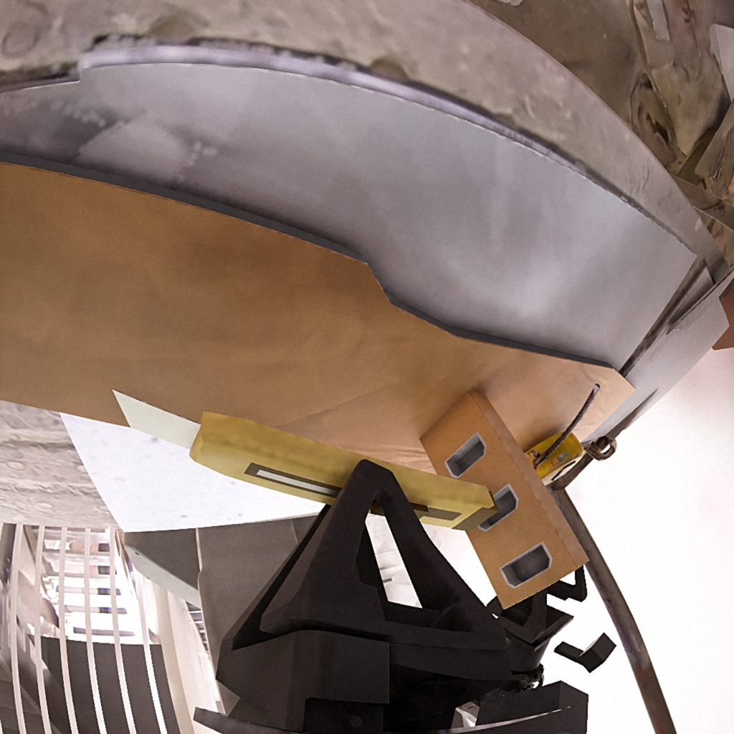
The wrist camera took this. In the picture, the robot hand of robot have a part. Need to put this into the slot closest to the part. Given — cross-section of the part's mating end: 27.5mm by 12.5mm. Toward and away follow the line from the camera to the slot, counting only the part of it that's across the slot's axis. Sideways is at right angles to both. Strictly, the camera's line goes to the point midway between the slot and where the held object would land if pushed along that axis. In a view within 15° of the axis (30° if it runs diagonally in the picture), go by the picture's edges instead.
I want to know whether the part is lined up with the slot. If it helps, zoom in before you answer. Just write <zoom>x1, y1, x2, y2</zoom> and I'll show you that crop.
<zoom>390, 420, 560, 590</zoom>
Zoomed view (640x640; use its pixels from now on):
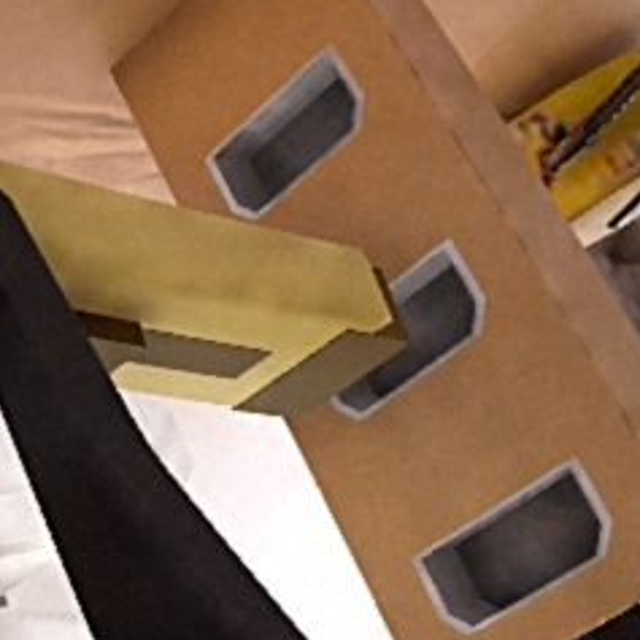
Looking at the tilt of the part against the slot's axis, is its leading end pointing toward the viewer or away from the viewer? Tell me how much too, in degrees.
4° toward
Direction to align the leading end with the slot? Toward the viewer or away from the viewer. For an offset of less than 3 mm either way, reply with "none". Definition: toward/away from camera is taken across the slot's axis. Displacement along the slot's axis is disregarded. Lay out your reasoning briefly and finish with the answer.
Leading end at (340, 345), slot at (397, 336)
Gap along the axis ≈ 15.1 mm
Pushed straight in, it lands at (394, 338)
Its miss has a component of 2.7 px away from the viewer
Scale that way ≈ 5.58 px/mm
Offset = 2.7 / 5.58 = 0.5 mm
=> none
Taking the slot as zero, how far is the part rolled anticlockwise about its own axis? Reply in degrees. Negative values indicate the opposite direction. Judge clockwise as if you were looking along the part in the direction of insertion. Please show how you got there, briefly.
Across its leading end, its midline runs from (326, 309) to (353, 382)
Matched to the slot, that would run from (326, 310) to (354, 382)
So it's rolled about 1° clockwise
=> -1
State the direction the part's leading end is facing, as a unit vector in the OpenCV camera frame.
[0.81, 0.37, 0.45]
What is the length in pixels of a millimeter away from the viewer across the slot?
5.6
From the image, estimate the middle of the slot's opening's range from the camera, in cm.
21.8 cm
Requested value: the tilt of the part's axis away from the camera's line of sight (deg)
39
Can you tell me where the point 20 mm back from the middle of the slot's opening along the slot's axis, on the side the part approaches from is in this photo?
(323, 346)
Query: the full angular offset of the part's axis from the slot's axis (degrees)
12
